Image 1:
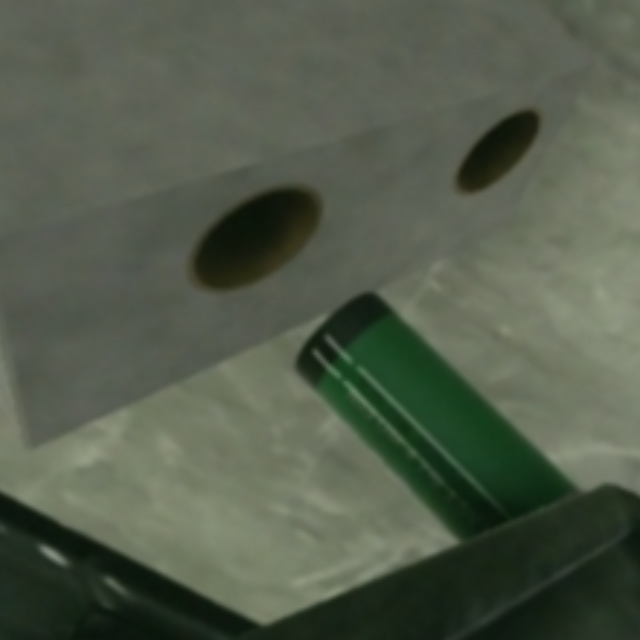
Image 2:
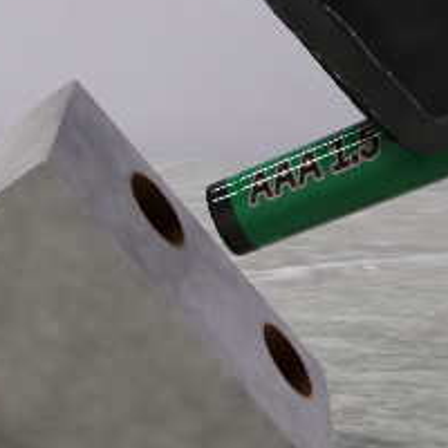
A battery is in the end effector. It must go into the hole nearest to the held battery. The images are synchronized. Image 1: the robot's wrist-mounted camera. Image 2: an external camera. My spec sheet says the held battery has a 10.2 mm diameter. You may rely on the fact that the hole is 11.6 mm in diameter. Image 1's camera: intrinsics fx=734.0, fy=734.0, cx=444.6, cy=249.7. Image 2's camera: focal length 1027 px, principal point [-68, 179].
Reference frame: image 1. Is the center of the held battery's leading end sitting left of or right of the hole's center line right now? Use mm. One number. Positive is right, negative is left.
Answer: 0.5
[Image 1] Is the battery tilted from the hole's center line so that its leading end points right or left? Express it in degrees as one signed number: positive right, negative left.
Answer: -8
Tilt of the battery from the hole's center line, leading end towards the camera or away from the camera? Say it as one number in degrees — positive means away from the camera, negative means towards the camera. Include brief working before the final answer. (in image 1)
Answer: If it were straight, the battery would be seen about 69° from end-on
It's seen about 75° from end-on
Its tail end leans 75 - 69 = 6° away from the camera, so its leading end points towards the camera
Answer: -6
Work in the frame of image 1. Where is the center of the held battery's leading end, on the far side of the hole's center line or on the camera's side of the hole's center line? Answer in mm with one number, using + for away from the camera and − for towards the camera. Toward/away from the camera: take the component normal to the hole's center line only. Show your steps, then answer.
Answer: Image 1: leading end at [331, 328], hole at [258, 240]
Image 2: leading end at [220, 222], hole at [157, 209]
Let g be the gap along the axis, d the offset away from image 1's camera, and s the offset to the right in image 1
s ≈ 0.5 mm
In image 1 it looks 10.1 mm out along the axis: 0.87 g + 0.5 d = 10.1
In image 2 it looks 5.7 mm out along the axis: 0.95 g - 0.21 d + 0.24 s = 5.7
Solving: g = 7.5 mm, d = 7.2 mm
Answer: 7.2
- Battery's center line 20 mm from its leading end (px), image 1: [494, 491]
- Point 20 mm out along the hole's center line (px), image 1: [399, 428]
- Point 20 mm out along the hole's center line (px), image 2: [282, 128]
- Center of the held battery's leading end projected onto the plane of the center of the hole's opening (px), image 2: [173, 250]
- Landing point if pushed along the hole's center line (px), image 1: [286, 268]
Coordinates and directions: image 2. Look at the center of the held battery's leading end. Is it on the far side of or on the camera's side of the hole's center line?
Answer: Camera's side
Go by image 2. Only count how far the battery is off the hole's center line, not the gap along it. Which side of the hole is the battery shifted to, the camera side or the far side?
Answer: The camera side, 4.2 mm.
